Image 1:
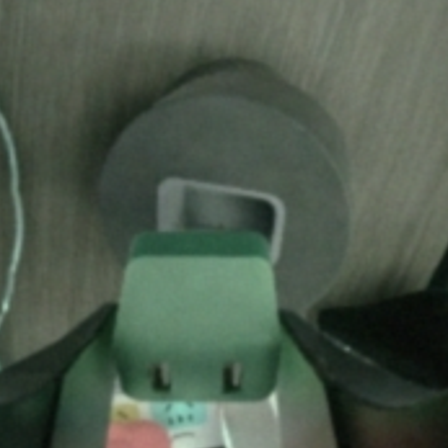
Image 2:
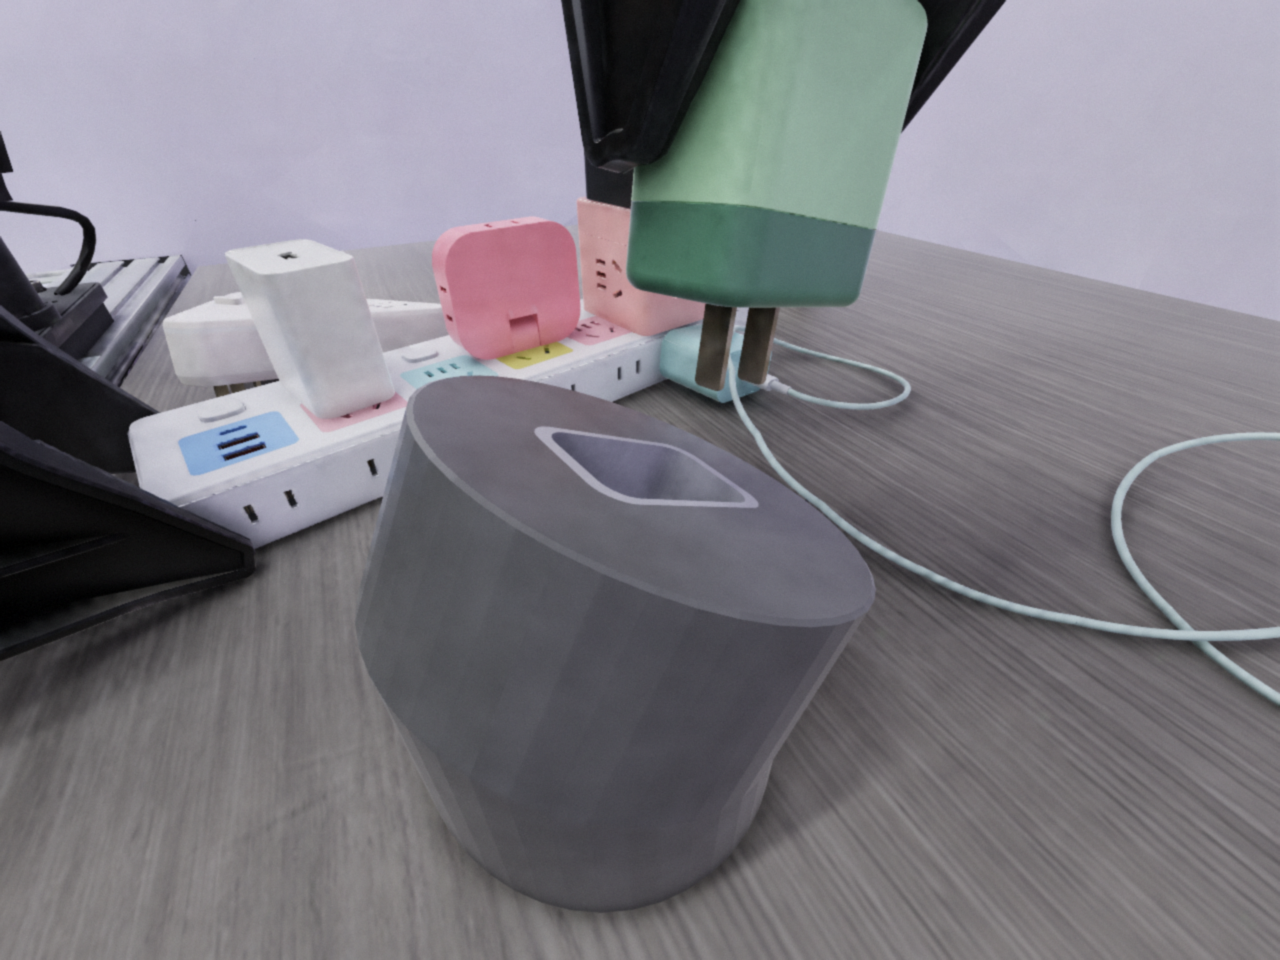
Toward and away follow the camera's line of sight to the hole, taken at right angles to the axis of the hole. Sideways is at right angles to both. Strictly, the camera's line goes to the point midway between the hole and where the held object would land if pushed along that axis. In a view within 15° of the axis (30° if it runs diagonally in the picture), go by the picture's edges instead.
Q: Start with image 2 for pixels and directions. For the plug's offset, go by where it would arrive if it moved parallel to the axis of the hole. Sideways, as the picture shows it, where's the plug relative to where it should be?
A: Too far right
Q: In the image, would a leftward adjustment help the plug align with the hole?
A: Yes
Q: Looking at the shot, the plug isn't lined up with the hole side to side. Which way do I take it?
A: Left
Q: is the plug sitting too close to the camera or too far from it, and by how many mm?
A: too close to the camera, 6 mm
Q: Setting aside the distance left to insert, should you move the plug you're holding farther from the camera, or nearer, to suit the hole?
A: Farther
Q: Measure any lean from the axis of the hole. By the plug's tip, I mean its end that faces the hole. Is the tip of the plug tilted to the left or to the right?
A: The tip is tilted to the right.
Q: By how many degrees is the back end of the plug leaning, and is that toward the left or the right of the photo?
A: 15°, toward the left.
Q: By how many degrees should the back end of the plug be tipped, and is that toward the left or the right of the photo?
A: 15°, toward the right.
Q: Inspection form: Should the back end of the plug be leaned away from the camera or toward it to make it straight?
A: The back end should be leaned 7° away from the camera.
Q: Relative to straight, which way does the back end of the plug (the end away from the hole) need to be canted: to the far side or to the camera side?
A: Far side
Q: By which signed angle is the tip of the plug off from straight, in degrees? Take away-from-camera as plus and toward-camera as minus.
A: +7°
